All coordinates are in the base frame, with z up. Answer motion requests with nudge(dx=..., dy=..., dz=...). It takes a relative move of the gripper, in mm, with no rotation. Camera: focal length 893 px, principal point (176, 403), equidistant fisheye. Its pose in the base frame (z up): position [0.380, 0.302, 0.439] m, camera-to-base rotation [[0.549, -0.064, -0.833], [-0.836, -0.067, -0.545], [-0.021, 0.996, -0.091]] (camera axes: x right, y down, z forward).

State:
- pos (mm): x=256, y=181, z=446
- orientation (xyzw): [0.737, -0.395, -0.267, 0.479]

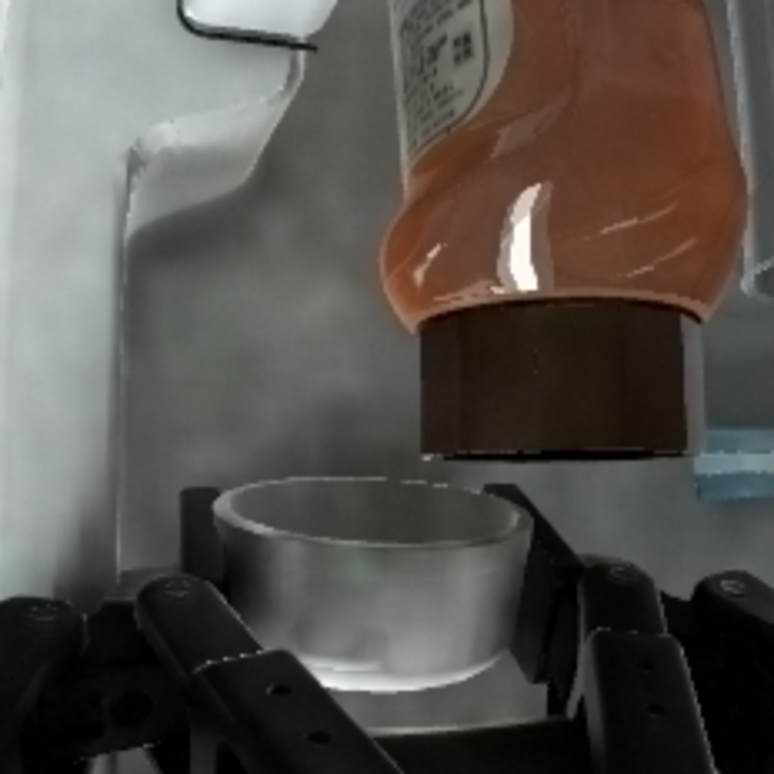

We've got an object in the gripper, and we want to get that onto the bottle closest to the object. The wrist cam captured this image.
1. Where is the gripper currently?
x=256, y=181, z=446
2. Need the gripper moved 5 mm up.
nudge(dx=0, dy=0, dz=5)
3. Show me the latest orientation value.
[0.737, -0.395, -0.267, 0.479]
